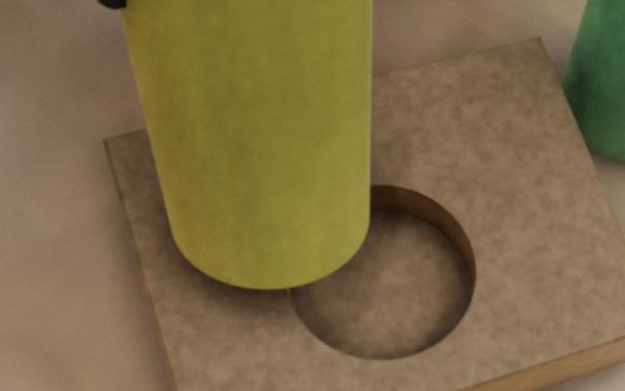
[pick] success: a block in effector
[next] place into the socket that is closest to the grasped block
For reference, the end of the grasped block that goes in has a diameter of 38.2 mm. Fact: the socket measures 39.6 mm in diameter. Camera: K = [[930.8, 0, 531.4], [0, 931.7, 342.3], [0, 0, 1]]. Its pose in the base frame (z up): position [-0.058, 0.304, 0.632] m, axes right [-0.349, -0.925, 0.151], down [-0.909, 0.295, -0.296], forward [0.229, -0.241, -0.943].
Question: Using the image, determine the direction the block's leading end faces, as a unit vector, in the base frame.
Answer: [-0.30, 0.11, -0.95]
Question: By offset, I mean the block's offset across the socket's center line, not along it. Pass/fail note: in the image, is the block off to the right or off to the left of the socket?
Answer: Off to the left
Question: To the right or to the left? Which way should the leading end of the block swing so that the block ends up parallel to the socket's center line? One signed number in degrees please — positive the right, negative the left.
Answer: 3
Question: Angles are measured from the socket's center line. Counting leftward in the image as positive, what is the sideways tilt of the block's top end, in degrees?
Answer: -3°
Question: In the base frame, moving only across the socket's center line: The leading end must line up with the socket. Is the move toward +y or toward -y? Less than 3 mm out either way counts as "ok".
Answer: -y
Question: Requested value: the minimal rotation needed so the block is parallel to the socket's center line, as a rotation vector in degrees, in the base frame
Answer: [-6, -17, 0]
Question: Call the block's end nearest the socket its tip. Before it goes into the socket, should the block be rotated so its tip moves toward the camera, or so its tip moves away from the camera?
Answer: It should be rotated so its tip moves away from the camera.
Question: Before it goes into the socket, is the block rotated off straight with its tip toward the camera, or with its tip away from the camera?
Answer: It's rotated with its tip toward the camera.
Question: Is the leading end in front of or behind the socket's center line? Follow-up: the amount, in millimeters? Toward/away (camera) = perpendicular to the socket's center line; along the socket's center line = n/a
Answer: behind, 10.5 mm
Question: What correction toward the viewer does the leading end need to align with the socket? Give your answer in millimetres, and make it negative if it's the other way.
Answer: 10.5
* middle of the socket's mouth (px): [381, 270]
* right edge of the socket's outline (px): [474, 258]
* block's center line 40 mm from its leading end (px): [253, 51]
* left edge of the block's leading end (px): [171, 224]
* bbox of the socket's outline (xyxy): [284, 185, 475, 359]
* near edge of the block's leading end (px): [281, 292]
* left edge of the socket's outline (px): [284, 281]
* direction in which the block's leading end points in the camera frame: [-0.14, 0.58, 0.80]
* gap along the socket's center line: 8.2 mm
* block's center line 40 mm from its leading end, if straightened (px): [244, 112]
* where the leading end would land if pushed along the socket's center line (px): [277, 234]
